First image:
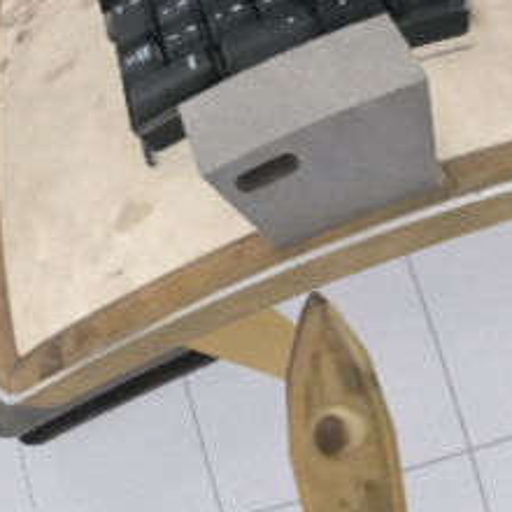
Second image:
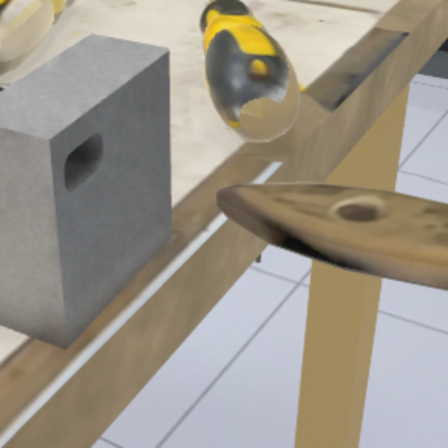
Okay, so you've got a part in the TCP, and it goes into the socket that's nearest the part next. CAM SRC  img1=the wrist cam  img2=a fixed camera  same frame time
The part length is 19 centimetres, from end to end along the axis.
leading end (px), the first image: [315, 294]
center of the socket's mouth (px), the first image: [267, 173]
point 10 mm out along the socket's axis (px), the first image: [279, 205]
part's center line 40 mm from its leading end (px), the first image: [347, 468]
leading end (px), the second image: [219, 198]
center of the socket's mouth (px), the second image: [84, 161]
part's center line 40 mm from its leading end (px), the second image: [396, 231]
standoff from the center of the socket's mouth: 34.7 mm
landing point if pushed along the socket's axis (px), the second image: [84, 162]
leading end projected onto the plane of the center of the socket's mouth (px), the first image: [269, 174]
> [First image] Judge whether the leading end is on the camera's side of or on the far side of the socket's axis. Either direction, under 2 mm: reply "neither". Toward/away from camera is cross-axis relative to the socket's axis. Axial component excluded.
neither
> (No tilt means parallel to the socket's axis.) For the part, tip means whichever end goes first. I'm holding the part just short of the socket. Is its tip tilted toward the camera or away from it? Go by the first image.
Away from the camera.
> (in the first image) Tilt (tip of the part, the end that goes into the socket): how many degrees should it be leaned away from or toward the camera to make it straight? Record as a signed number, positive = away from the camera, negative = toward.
-8°
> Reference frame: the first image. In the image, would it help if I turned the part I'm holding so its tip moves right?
No
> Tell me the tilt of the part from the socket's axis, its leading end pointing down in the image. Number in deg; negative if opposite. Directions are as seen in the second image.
3
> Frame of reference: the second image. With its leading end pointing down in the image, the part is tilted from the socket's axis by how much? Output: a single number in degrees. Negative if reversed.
3
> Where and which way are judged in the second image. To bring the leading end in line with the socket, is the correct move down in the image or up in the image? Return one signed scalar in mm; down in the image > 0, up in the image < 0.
-0.2
